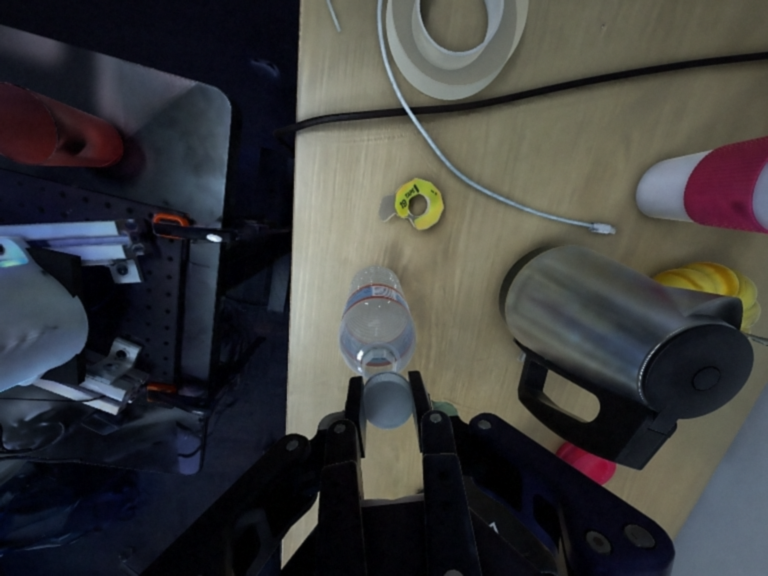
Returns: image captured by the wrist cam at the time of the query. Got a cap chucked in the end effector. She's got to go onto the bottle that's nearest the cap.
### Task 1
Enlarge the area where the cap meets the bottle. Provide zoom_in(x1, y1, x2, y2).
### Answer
zoom_in(330, 330, 450, 450)
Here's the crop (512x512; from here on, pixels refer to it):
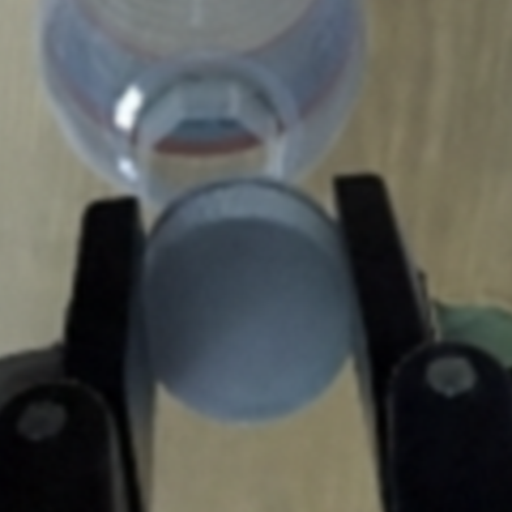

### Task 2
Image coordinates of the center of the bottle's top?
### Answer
(209, 173)

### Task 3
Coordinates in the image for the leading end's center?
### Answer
(244, 277)

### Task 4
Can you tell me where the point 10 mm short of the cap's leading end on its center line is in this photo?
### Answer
(246, 312)

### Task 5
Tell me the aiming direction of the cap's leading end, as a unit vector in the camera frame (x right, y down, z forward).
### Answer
[-0.01, -0.07, 1.00]

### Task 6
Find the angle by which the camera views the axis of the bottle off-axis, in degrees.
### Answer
33°

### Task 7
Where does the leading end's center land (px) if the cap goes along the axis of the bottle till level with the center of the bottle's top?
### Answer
(235, 168)

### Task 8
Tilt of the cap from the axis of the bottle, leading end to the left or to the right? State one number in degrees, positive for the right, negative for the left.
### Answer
1

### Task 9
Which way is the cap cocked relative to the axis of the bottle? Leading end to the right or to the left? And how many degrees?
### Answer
right, 1°

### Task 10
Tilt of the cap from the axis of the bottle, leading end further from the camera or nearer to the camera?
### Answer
further

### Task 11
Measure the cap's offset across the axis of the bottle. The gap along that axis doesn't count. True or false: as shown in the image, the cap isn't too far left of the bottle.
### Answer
True

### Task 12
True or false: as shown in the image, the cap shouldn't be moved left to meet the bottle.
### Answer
False

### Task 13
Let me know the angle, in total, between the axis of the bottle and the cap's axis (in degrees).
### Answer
13°
